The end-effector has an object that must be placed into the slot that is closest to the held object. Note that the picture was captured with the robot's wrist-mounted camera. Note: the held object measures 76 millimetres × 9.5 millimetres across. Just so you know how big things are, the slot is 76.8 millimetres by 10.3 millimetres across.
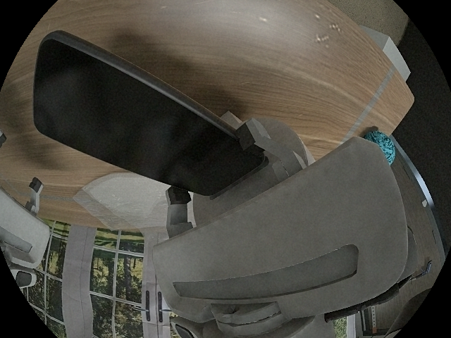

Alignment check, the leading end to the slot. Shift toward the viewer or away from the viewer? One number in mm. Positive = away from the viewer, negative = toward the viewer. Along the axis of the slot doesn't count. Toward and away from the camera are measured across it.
2.3

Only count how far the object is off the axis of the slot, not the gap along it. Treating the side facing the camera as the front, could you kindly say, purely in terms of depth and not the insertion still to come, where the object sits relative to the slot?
In front of it

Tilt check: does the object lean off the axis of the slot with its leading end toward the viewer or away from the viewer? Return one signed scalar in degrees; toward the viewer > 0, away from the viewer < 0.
-0.8

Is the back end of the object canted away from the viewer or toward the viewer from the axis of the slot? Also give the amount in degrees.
toward, 0.8°
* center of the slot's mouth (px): (235, 180)
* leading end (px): (236, 177)
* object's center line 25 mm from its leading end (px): (216, 169)
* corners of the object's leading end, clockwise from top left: (213, 188), (261, 156), (264, 163), (214, 195)
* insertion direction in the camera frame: [0.70, 0.34, 0.63]
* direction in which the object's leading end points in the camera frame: [0.69, 0.33, 0.64]
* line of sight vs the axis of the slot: 46.1°
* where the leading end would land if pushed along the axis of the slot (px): (238, 178)
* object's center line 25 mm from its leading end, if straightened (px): (216, 168)
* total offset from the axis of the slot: 3.4 mm
